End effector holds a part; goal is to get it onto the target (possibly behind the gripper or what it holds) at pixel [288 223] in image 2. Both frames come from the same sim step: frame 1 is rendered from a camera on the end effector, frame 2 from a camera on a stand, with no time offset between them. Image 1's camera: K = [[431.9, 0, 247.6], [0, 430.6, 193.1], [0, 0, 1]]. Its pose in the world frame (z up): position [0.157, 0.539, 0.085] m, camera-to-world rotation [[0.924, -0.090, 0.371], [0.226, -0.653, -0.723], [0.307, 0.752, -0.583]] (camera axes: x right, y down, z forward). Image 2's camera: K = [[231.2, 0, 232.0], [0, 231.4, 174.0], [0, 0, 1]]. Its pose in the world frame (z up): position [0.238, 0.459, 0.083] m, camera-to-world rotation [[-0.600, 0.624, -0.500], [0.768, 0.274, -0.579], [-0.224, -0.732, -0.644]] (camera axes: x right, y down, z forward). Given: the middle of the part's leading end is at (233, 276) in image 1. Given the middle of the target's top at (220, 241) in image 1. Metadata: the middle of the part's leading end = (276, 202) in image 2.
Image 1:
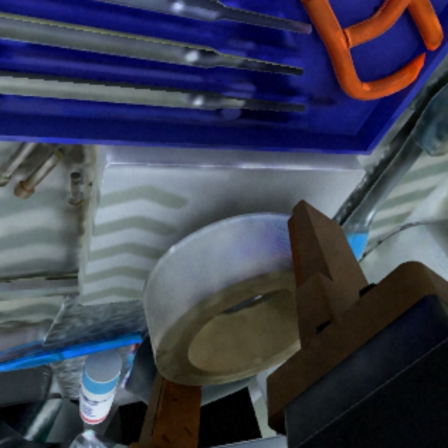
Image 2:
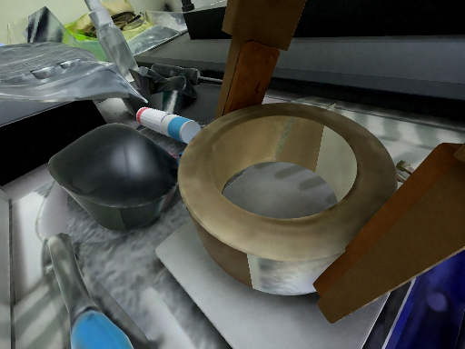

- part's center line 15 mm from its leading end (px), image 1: (250, 320)
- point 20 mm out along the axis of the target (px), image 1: (239, 299)
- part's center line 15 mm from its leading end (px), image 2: (277, 168)
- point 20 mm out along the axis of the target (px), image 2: (283, 182)
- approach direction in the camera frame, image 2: [0.22, 0.73, 0.64]
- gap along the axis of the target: 1.2 cm
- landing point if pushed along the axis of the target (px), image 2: (280, 223)
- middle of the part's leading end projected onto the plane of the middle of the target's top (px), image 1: (222, 245)

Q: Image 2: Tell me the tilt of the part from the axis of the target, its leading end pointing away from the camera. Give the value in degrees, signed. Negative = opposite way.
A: +4

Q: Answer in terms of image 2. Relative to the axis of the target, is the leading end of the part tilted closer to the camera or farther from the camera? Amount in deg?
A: farther, 4 degrees

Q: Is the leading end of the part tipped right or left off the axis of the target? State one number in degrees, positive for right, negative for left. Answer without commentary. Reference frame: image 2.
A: -6

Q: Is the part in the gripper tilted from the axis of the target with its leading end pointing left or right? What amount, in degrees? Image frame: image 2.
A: left, 6 degrees

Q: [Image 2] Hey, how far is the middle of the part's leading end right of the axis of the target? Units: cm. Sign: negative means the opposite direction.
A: -0.3

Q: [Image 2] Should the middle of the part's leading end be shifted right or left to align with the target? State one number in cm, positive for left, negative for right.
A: -0.3
